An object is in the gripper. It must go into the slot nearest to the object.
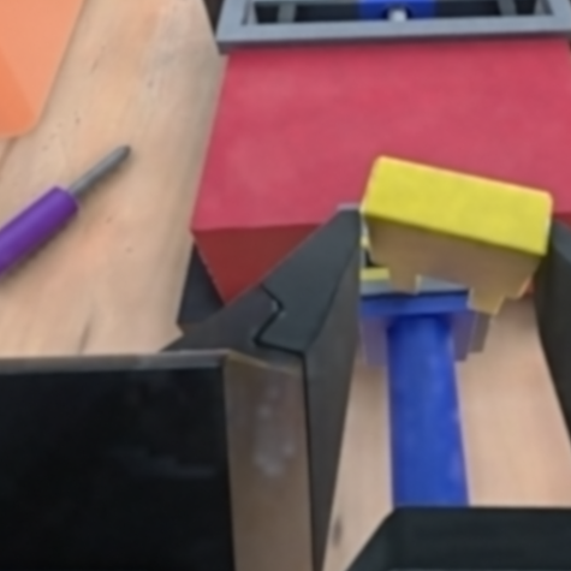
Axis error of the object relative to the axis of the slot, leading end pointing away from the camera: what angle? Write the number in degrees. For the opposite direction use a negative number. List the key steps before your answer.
Leading end at (443, 297)
50 mm back along its center line: (453, 226)
If it were straight, that would be at (456, 179)
The difference has a component of 43.8 px towards the camera
At about 4.67 px/mm, that's 43.8 / 4.67 = 9.4 mm
Its tail end leans asin(9.4 / 50) = 11° that way, so its leading end points away from the camera
=> 11
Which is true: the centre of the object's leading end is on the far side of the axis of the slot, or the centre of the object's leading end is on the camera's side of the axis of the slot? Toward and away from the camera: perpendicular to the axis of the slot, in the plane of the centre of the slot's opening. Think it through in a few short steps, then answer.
Leading end at (443, 297), slot at (415, 255)
Gap along the axis ≈ 1.7 mm
Pushed straight in, it lands at (442, 300)
Its miss has a component of 42.5 px towards the camera
Scale that way ≈ 3.66 px/mm
Offset = 42.5 / 3.66 = 11.6 mm
=> camera's side
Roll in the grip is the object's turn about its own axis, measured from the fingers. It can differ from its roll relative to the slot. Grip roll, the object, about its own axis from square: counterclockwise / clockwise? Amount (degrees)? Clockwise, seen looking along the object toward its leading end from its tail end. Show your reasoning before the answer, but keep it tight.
Across its leading end, its midline runs from (395, 285) to (492, 309)
Square in the fingers, that would run from (393, 296) to (492, 297)
So it's rolled about 13° clockwise
=> clockwise, 13 degrees
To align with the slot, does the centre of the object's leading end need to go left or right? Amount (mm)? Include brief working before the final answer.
Leading end at (443, 297), slot at (415, 255)
Gap along the axis ≈ 1.7 mm
Pushed straight in, it lands at (442, 300)
Its miss has a component of 30.2 px right
Scale that way ≈ 3.9 px/mm
Offset = 30.2 / 3.9 = 7.7 mm
=> left, 7.7 mm
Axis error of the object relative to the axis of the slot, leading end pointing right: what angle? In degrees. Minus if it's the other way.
0
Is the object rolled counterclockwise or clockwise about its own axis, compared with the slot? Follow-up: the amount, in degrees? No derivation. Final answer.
clockwise, 17 degrees
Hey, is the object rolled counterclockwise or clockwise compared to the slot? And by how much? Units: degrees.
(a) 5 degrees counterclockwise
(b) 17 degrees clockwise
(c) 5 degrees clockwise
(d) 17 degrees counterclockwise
b
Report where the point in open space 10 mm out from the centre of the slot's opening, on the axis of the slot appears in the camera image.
(416, 235)
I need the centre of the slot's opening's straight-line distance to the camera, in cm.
16.3 cm
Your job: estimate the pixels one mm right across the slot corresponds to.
3.8
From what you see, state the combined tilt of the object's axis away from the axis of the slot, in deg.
11 degrees
